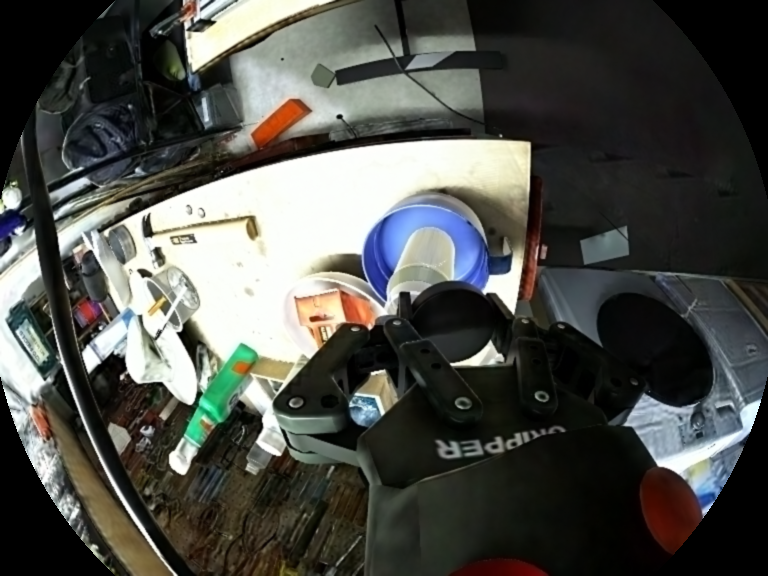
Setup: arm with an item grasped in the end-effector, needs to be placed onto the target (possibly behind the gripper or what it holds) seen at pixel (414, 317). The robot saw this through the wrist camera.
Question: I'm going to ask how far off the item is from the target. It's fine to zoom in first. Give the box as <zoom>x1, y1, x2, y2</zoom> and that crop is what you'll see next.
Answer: <zoom>340, 230, 590, 480</zoom>
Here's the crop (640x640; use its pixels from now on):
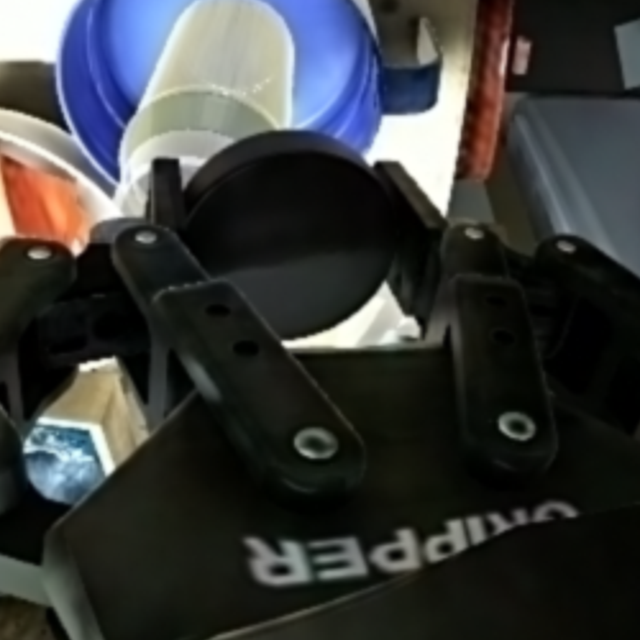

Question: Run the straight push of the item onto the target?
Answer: No. Swing the item's rear end 11 degrees left and 10 degrees away from the camera, pivoting on its leading end. Move the item 21.9 mm left and 11.1 mm away from the camera. Then push it straight on.
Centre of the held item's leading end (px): (281, 228)
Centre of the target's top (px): (189, 222)
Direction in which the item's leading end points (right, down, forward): [0.05, -0.42, 0.90]
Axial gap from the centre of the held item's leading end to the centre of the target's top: 9.7 mm
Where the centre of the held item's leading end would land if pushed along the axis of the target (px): (283, 202)
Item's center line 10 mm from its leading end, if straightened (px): (278, 258)
